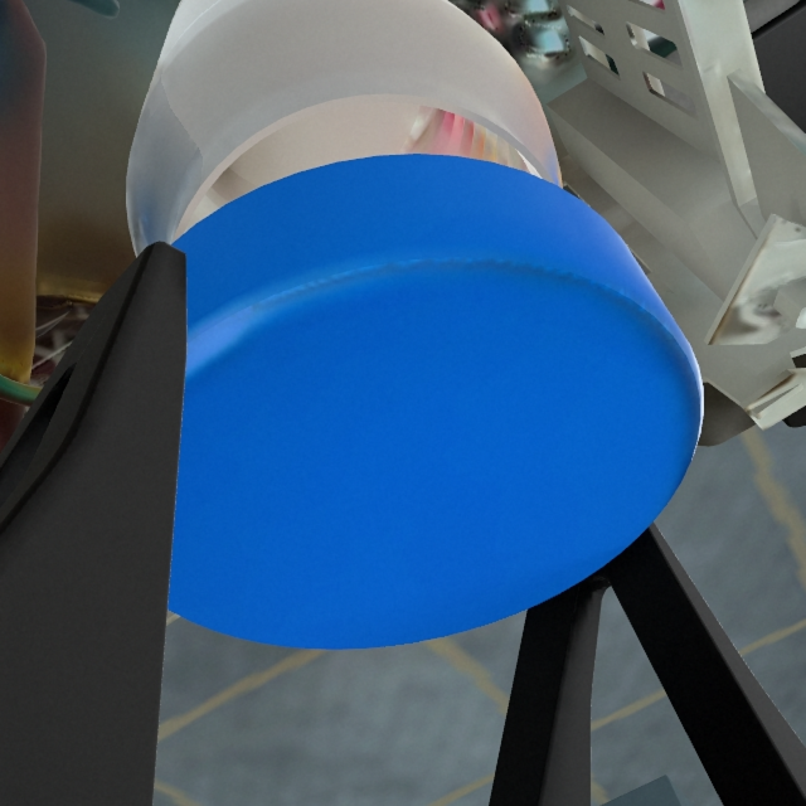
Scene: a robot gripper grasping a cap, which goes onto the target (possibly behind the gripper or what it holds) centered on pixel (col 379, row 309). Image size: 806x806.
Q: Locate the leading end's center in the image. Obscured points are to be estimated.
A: (389, 404)
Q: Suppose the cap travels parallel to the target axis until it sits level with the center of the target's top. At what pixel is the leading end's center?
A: (362, 310)
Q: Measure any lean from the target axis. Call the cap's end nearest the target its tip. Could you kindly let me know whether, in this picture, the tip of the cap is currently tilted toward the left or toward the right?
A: The tip is tilted toward the right.
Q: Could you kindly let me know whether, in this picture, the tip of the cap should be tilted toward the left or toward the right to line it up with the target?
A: The tip should be tilted toward the left.
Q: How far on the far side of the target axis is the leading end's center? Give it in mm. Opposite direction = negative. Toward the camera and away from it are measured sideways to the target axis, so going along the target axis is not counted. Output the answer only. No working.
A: -0.8
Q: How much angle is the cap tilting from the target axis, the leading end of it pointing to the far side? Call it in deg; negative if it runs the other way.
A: -10
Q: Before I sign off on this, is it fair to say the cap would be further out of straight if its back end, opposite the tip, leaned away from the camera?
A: Yes
